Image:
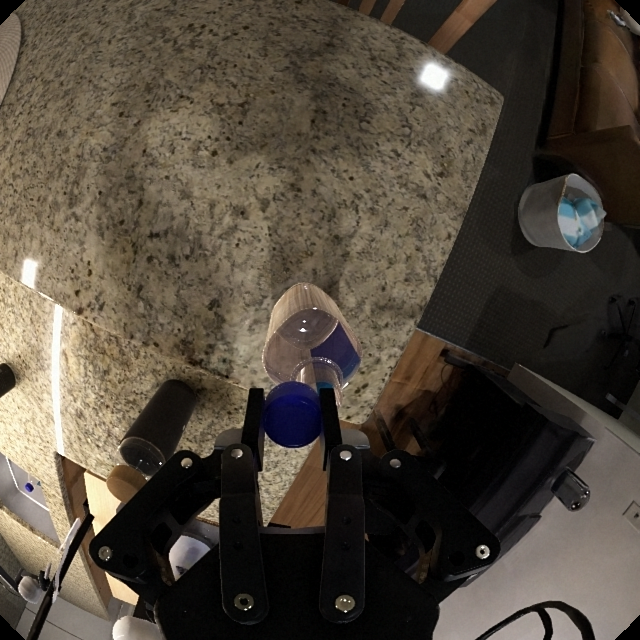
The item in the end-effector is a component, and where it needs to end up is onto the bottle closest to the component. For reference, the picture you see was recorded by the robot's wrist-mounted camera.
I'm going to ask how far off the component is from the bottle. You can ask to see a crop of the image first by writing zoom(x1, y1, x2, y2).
zoom(200, 310, 390, 500)
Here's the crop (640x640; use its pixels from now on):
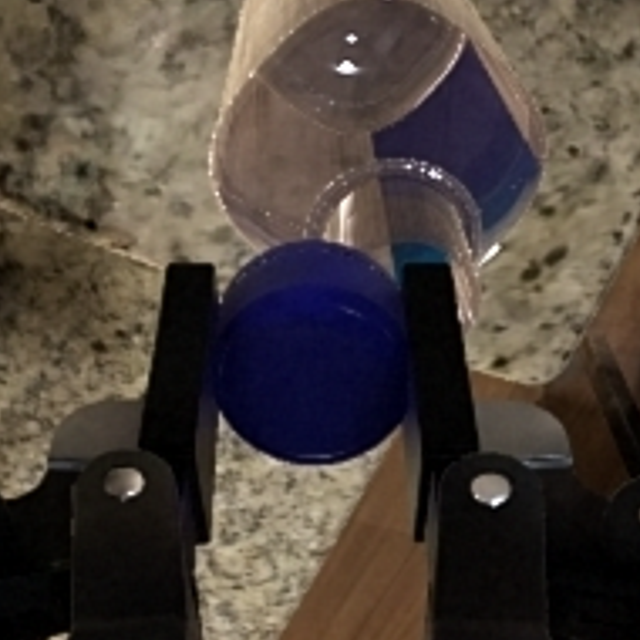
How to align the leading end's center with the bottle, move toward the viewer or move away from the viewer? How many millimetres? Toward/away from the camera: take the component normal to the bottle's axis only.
2 mm away
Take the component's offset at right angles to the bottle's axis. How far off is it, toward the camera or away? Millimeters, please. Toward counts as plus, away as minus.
+2 mm
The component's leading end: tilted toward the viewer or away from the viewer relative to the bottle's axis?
away
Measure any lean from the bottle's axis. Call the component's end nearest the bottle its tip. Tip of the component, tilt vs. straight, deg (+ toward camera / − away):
-8°
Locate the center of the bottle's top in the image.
(404, 300)
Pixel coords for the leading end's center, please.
(313, 328)
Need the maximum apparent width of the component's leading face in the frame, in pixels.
192
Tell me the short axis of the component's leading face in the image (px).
172
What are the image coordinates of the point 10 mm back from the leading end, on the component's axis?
(313, 357)
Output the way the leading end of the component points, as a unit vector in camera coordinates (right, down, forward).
[-0.08, -0.14, 0.99]
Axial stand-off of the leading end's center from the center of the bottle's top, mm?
8 mm
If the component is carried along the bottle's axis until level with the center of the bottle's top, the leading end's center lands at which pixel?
(312, 301)
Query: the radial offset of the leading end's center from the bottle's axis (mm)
15
